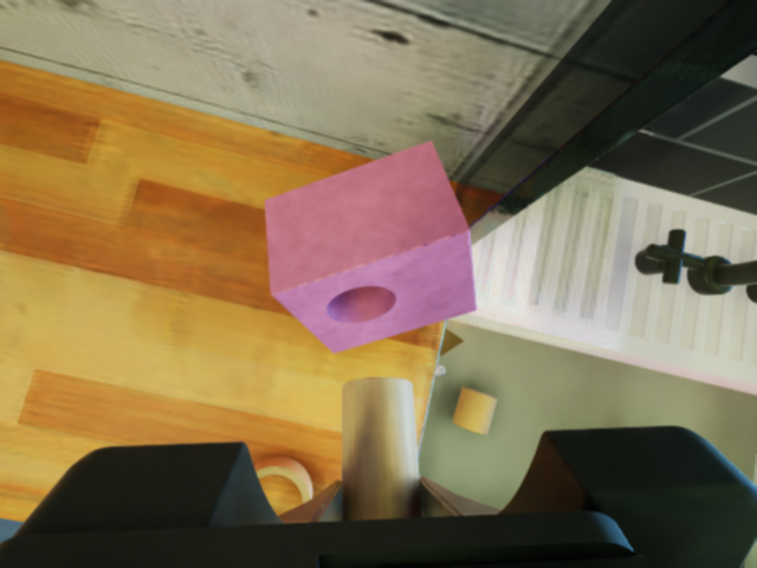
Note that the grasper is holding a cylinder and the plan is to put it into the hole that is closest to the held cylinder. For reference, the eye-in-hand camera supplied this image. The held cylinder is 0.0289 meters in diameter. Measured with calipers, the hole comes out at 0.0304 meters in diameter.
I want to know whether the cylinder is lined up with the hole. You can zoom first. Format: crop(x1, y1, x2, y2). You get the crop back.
crop(220, 228, 560, 568)
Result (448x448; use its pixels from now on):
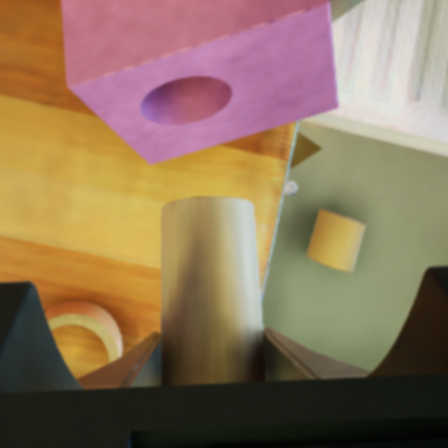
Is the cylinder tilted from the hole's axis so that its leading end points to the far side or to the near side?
Near side
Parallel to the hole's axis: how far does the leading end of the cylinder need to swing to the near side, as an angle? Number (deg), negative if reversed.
-6.0
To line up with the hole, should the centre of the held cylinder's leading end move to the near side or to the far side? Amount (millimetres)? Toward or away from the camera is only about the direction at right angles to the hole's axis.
Near side, 12 mm
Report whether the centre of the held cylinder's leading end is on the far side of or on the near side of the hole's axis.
Far side
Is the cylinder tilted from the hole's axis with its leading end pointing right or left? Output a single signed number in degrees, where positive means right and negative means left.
9.8
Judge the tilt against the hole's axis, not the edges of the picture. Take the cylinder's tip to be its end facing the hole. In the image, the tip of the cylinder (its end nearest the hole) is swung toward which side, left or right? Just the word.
right
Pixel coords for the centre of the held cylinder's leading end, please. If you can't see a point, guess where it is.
(207, 205)
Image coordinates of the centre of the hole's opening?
(186, 102)
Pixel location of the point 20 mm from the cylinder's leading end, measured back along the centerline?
(209, 274)
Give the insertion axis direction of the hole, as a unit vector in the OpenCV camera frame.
[-0.20, -0.82, 0.53]
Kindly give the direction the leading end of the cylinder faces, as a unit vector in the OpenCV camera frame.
[-0.04, -0.90, 0.44]
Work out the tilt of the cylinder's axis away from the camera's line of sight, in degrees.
78.4 degrees
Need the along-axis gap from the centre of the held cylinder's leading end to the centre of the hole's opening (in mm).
31 mm
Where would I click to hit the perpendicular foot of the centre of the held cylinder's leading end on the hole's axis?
(205, 193)
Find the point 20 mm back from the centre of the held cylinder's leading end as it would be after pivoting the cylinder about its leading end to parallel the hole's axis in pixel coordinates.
(221, 271)
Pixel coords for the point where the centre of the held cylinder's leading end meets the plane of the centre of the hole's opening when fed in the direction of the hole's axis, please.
(189, 118)
